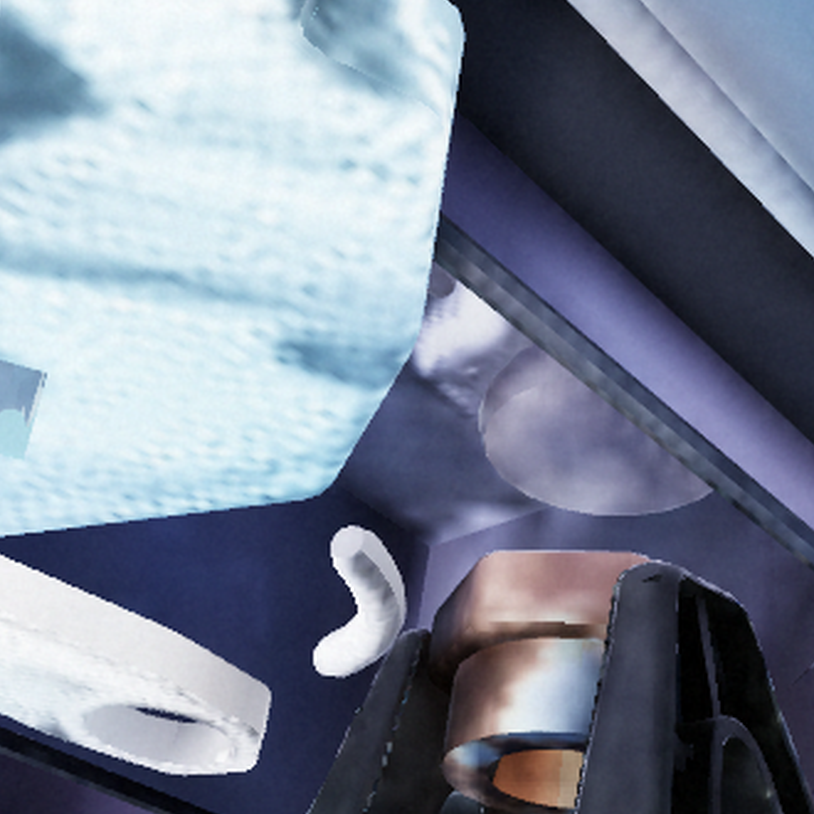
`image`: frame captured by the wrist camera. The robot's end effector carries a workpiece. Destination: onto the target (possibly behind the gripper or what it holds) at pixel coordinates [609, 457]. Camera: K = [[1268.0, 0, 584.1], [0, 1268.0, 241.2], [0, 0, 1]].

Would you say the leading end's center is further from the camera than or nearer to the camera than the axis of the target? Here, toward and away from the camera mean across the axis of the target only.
nearer
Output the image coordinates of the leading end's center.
[579, 610]
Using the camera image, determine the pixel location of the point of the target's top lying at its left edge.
[481, 448]
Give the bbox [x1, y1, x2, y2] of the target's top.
[481, 381, 736, 522]
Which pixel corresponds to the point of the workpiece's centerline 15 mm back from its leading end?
[566, 768]
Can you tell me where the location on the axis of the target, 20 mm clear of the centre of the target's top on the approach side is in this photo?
[600, 616]
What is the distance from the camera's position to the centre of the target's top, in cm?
15.1 cm
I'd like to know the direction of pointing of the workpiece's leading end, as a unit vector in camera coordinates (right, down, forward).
[0.07, -0.74, 0.67]
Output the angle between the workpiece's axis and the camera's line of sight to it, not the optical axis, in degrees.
64°
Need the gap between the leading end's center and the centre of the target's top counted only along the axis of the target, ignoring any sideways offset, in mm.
25.9 mm
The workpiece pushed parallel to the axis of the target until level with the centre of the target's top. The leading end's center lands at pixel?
[594, 390]
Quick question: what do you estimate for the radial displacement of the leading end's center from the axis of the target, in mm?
13.4 mm
